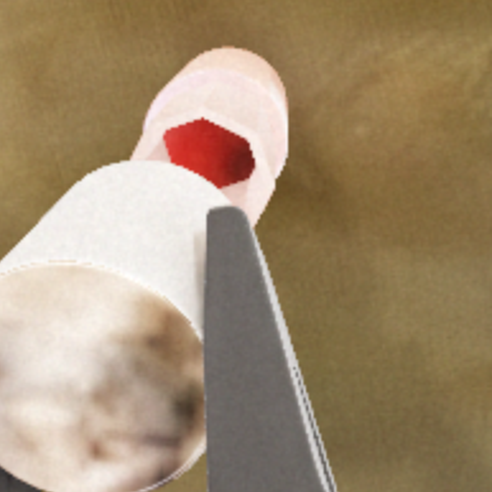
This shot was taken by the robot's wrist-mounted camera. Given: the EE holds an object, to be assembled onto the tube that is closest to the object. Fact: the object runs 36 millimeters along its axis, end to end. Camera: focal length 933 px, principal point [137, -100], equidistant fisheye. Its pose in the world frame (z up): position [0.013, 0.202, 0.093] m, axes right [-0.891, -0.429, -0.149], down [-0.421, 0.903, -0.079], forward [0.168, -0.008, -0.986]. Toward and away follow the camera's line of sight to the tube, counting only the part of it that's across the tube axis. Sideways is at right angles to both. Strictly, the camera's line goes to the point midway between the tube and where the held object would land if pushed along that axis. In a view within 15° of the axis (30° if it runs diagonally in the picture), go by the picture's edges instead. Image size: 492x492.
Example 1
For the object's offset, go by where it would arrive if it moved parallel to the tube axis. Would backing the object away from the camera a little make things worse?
Yes
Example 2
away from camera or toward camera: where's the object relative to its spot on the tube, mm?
away from camera, 8.7 mm
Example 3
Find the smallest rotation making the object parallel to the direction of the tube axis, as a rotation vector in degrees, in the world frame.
[4, -1, 0]
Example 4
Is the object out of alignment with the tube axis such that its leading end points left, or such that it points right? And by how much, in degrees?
right, 1°
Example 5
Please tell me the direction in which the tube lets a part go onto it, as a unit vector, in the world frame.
[0.00, 0.00, -1.00]
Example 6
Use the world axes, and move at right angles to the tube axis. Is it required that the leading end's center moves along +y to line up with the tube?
no
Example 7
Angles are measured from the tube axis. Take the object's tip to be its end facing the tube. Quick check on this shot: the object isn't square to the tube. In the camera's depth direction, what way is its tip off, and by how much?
Toward the camera, 4°
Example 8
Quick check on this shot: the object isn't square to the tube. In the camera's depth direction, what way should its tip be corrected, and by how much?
Away from the camera, 4°
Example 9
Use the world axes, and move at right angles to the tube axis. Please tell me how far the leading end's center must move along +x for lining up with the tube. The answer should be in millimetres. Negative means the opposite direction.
-1.5
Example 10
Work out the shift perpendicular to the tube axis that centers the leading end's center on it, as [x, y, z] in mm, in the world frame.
[-1.5, -8.8, 0.0]
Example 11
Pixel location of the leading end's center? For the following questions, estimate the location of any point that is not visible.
[148, 257]
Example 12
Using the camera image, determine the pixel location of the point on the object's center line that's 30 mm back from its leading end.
[91, 362]
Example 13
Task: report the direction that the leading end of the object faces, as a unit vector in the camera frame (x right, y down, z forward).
[0.19, 0.02, 0.98]
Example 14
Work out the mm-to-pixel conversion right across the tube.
7.3
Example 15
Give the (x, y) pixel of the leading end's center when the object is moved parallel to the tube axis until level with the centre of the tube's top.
[161, 230]
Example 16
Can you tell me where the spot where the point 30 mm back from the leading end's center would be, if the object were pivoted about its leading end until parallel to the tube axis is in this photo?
[104, 347]
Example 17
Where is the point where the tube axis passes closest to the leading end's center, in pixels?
[189, 203]
